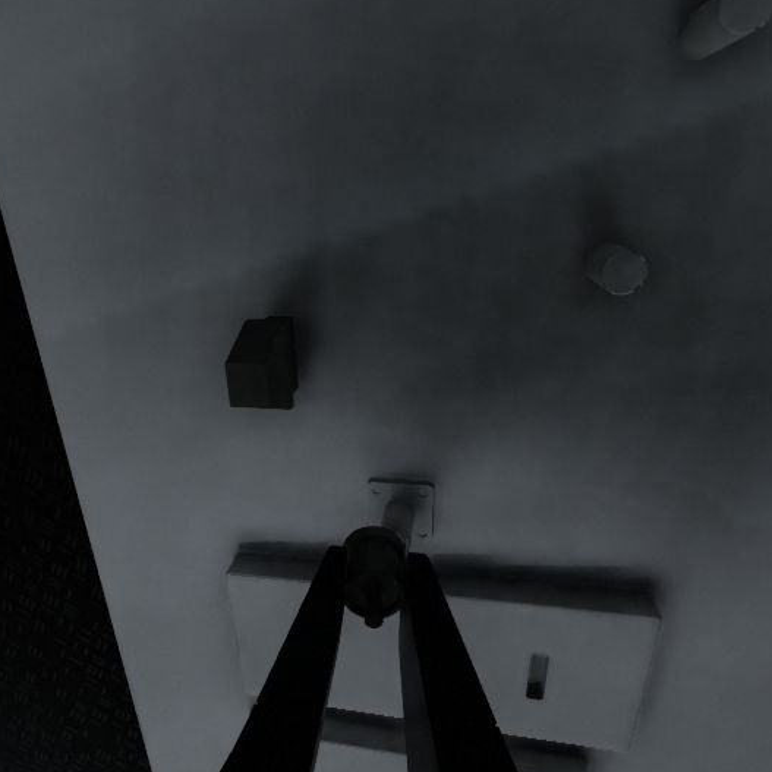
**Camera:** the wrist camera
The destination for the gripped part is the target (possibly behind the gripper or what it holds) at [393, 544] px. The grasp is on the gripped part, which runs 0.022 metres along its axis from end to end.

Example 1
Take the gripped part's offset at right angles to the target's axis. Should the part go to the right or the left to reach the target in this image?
The right

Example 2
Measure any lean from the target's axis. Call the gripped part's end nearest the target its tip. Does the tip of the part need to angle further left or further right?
Further right

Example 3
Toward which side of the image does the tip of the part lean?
Left

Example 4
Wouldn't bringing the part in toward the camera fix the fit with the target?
No
